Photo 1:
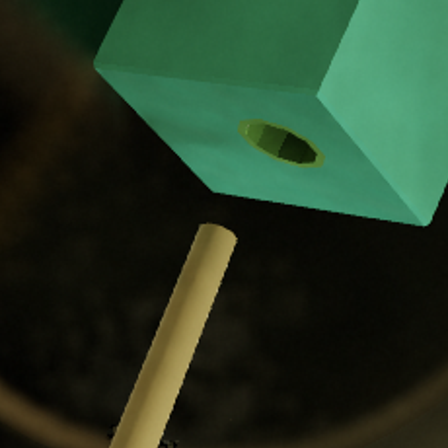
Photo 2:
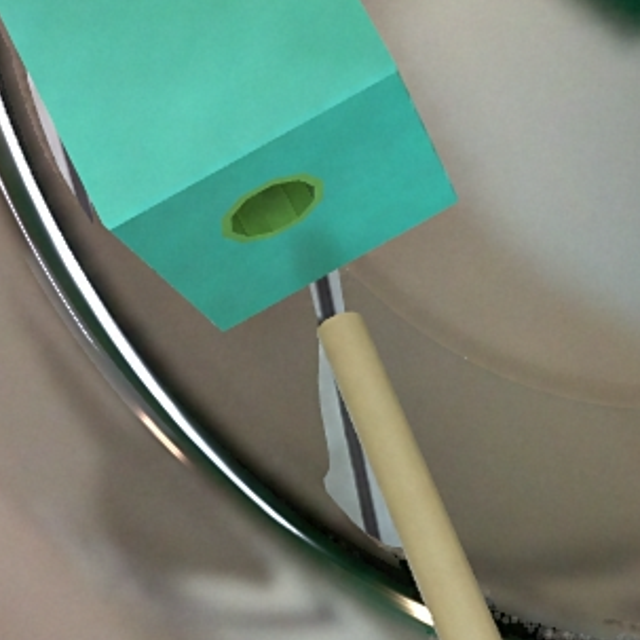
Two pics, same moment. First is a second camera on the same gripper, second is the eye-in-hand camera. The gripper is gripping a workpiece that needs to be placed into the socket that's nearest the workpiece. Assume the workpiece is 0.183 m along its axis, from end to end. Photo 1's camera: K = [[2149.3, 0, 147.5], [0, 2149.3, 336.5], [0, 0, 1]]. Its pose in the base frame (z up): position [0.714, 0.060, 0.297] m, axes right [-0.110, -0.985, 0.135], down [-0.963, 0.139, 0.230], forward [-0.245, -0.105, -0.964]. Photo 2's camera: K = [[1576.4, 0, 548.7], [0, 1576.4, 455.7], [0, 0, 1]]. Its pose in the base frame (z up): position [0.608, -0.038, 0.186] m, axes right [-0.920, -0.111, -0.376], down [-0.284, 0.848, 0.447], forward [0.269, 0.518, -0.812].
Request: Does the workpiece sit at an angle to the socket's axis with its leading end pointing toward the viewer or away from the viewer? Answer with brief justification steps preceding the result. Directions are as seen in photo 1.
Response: If it were straight, the workpiece would be seen about 72° from end-on
It's seen about 64° from end-on
Its back end leans 72 - 64 = 8° toward the viewer, so its leading end points away from the viewer
Answer: away

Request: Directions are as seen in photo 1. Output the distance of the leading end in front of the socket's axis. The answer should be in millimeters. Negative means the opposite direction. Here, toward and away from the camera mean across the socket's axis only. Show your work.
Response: Photo 1: leading end at (218, 234), socket at (281, 143)
Photo 2: leading end at (339, 325), socket at (273, 208)
Let g be the gap along the axis, d the offset away from photo 1's camera, and s the offset to the right in photo 1
s ≈ -2.1 mm
In photo 1 it looks 11.6 mm out along the axis: 0.93 g + 0.36 d = 11.6
In photo 2 it looks 0.4 mm across the axis (right is positive): 0.83 d + 0.56 s = 0.4
Solving: g = 11.7 mm, d = 1.9 mm
Answer: -1.9

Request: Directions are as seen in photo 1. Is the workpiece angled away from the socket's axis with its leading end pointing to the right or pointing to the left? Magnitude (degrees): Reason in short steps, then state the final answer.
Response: Leading end at (218, 234)
20 mm back along its center line: (153, 396)
If it were straight, that would be at (142, 399)
The difference has a component of 9.1 px to the right
At about 9.58 px/mm, that's 9.1 / 9.58 = 0.9 mm
Its back end leans asin(0.9 / 20) = 3° that way, so its leading end points to the left
Answer: 3° left

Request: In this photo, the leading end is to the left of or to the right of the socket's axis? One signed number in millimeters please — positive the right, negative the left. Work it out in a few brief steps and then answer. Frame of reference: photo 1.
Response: Leading end at (218, 234), socket at (281, 143)
Gap along the axis ≈ 11.7 mm
Pushed straight in, it lands at (260, 141)
Its miss has a component of 19.7 px to the left
Scale that way ≈ 9.23 px/mm
Offset = 19.7 / 9.23 = 2.1 mm
Answer: -2.1
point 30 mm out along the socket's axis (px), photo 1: (169, 389)
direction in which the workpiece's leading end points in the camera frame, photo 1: [0.35, -0.86, 0.38]
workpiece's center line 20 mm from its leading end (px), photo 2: (420, 519)
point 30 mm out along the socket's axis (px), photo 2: (424, 496)
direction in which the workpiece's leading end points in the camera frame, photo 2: [-0.39, -0.85, 0.35]
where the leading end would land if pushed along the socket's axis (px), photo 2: (283, 219)
